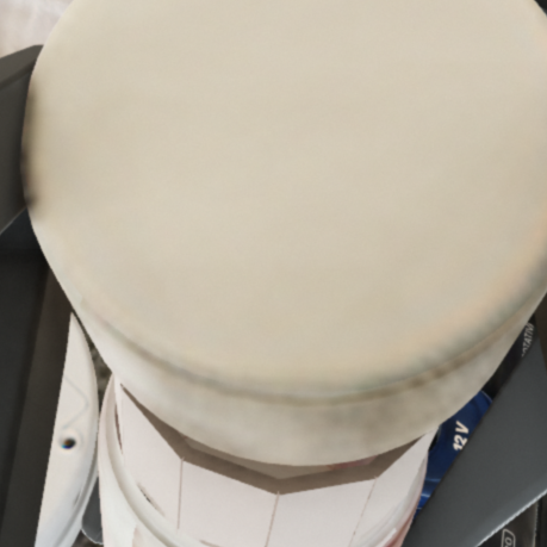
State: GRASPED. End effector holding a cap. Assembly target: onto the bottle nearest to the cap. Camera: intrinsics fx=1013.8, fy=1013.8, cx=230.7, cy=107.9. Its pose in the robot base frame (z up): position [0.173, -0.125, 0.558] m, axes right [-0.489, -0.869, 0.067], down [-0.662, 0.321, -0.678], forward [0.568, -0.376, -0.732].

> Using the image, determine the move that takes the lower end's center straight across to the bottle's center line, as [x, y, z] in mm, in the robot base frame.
[-0.2, -0.3, 0.0]
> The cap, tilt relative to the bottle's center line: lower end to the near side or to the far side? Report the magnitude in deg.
Far side, 14.3 degrees
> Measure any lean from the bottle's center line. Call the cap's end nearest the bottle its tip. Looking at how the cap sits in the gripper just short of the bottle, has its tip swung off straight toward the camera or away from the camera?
Its tip has swung 14.3° away from the camera.
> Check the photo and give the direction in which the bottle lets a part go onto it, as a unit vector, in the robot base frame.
[0.00, 0.00, -1.00]
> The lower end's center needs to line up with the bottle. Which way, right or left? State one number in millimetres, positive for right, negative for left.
0.4
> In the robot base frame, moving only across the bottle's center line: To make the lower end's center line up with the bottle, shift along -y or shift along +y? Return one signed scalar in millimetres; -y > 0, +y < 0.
0.3
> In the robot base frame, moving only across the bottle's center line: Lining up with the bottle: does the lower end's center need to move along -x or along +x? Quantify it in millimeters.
-x, 0.2 mm
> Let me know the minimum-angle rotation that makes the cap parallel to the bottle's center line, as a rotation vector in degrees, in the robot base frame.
[12, 8, 0]
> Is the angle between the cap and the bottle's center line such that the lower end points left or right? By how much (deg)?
Right, 3.9 degrees
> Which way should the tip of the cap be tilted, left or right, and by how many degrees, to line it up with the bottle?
Left, 3.9 degrees
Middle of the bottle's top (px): x=285, y=320
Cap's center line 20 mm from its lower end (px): x=300, y=121
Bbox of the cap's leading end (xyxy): [74, 42, 528, 469]
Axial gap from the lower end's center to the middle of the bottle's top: 14.7 mm
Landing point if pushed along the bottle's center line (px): x=281, y=320
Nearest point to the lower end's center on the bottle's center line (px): x=303, y=232
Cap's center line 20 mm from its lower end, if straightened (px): x=330, y=70
